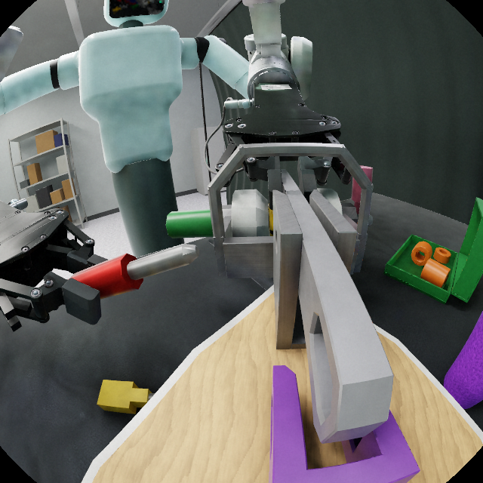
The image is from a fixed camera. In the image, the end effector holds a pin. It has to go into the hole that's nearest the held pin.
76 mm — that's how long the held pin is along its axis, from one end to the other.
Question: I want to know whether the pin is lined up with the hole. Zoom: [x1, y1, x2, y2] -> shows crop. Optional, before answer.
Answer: [90, 170, 290, 370]
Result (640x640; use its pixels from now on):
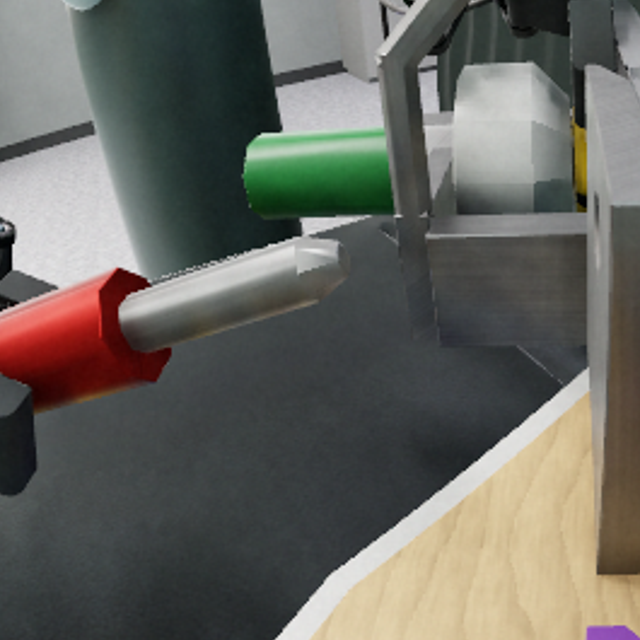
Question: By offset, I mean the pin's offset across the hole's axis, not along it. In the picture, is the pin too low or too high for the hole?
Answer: It's too low in the picture.
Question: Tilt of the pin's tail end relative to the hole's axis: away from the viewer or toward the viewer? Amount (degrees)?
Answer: Away, 1°
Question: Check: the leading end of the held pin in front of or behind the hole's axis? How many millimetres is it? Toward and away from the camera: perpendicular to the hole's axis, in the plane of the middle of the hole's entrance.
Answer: Can't tell exactly from this view: somewhere between 22.0 mm in front and 5.0 mm behind. I'd look again from closer, or from another side.
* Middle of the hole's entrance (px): [598, 237]
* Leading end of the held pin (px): [345, 258]
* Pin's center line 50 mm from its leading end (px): [58, 349]
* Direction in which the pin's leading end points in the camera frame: [0.95, -0.29, -0.12]
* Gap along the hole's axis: 30.9 mm
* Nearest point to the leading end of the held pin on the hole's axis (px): [341, 243]
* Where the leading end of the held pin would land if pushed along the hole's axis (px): [598, 252]
